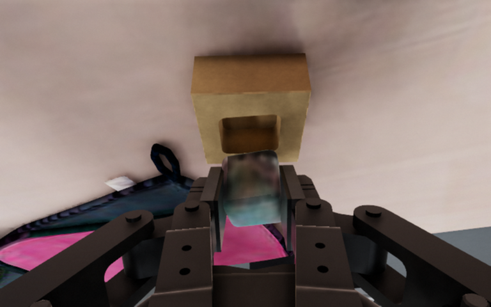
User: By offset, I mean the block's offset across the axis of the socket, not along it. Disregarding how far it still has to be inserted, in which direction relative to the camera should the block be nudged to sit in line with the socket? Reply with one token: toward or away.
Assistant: toward
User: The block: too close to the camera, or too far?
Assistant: Too far
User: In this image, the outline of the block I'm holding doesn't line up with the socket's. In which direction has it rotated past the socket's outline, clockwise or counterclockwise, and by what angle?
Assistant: Counterclockwise, 9°.
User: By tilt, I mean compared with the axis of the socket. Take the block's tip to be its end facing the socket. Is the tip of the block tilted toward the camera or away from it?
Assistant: away
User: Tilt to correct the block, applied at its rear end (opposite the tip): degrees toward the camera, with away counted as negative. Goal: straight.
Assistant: -3°
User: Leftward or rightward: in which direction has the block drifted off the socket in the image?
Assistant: Rightward
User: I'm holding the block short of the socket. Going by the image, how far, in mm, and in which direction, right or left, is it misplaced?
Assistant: 1.0 mm, right
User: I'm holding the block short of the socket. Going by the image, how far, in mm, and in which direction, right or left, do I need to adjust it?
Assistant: 1.0 mm, left
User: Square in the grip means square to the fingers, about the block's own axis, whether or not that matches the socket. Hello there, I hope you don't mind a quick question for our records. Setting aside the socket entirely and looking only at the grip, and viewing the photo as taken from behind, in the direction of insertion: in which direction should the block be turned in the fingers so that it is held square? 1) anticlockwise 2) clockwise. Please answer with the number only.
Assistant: 2
